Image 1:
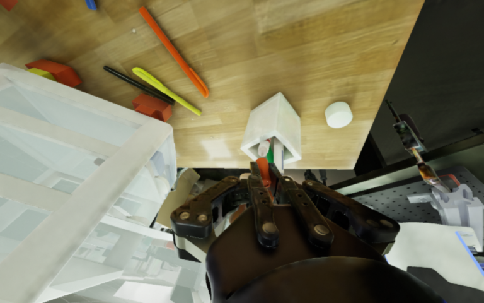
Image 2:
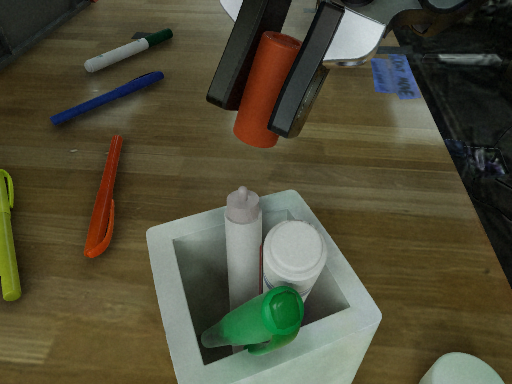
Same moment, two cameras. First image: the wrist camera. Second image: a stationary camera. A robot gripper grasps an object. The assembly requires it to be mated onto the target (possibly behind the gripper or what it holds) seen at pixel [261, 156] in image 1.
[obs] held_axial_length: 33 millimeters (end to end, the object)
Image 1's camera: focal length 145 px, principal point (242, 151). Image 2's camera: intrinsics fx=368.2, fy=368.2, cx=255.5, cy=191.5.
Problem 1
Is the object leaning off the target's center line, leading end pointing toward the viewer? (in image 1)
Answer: No
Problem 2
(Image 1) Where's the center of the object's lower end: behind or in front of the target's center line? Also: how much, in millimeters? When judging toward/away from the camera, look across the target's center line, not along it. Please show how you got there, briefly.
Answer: Image 1: leading end at (261, 162), target at (261, 156)
Image 2: leading end at (254, 135), target at (242, 187)
Let g be the gap along the axis, d the offset away from image 1's camera, and s the offset to the right in image 1
s ≈ 0.9 mm
In image 1 it looks 7.5 mm out along the axis: 0.79 g + 0.62 d = 7.5
In image 2 it looks 17.8 mm out along the axis: 0.73 g - 0.61 d - 0.29 s = 17.8
Solving: g = 16.9 mm, d = -9.4 mm
Answer: In front, 9.4 mm
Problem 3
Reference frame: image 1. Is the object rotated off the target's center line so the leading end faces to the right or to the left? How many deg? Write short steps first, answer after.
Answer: Leading end at (261, 162)
30 mm back along its center line: (264, 181)
If it were straight, that would be at (257, 184)
The difference has a component of 6.2 px to the right
At about 0.95 px/mm, that's 6.2 / 0.95 = 6.5 mm
Its tail end leans asin(6.5 / 30) = 13° that way, so its leading end points to the left
Answer: Left, 13°
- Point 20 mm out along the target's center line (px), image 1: (259, 168)
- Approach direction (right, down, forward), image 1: [0.22, -0.75, 0.62]
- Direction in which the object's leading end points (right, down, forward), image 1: [-0.01, -0.61, 0.79]
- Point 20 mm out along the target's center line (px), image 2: (241, 142)
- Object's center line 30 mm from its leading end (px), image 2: (283, 49)
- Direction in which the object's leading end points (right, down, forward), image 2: [-0.29, 0.77, 0.57]
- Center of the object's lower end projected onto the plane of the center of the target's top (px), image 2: (254, 172)
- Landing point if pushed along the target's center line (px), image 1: (263, 151)
